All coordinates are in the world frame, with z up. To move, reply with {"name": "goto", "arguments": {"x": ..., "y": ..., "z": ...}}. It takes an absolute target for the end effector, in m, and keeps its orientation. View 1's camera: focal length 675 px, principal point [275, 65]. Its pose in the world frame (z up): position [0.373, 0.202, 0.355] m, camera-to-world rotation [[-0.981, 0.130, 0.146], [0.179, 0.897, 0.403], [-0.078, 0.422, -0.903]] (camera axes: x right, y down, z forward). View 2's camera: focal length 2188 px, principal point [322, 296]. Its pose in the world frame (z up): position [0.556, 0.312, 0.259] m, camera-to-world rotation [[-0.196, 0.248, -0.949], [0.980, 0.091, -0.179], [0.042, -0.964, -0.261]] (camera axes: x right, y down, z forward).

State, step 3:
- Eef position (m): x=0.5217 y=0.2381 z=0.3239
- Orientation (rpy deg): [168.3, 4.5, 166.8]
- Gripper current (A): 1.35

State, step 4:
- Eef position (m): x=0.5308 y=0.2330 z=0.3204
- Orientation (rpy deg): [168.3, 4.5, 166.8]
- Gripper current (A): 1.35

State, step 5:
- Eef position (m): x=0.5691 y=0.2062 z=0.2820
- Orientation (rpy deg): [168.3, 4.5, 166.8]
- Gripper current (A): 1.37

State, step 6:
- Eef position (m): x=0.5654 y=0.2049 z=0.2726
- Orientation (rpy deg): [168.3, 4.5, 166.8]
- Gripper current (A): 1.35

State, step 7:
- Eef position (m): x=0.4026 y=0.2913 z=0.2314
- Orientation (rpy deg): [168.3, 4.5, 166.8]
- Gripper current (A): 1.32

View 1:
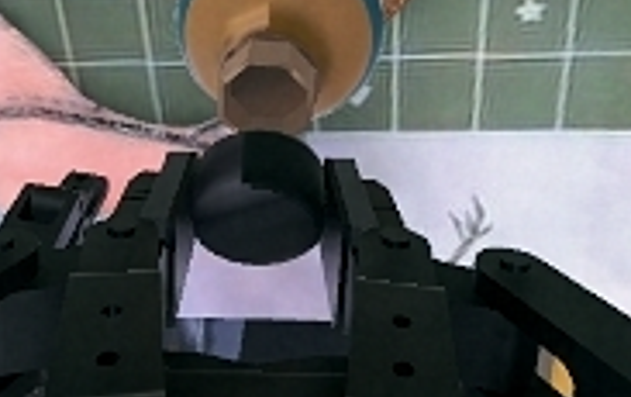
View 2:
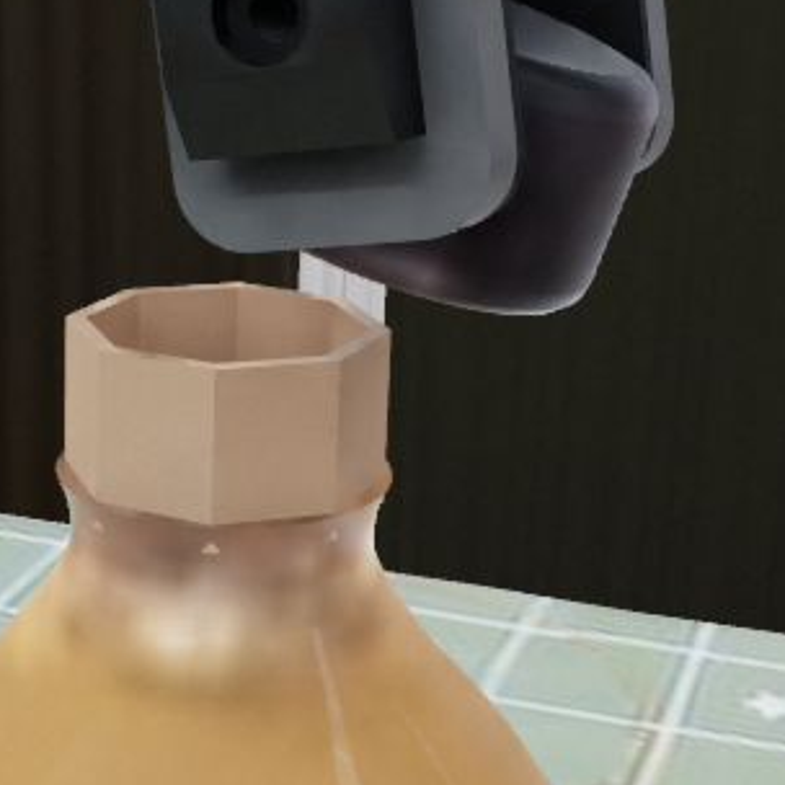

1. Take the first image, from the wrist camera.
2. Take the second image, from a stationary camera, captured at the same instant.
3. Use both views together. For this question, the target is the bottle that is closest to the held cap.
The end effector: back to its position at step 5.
{"name": "goto", "arguments": {"x": 0.5691, "y": 0.2062, "z": 0.2820}}

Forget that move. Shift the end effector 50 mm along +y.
{"name": "goto", "arguments": {"x": 0.4026, "y": 0.3413, "z": 0.2314}}

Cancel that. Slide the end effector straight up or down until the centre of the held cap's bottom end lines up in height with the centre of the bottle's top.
{"name": "goto", "arguments": {"x": 0.4026, "y": 0.2913, "z": 0.2230}}
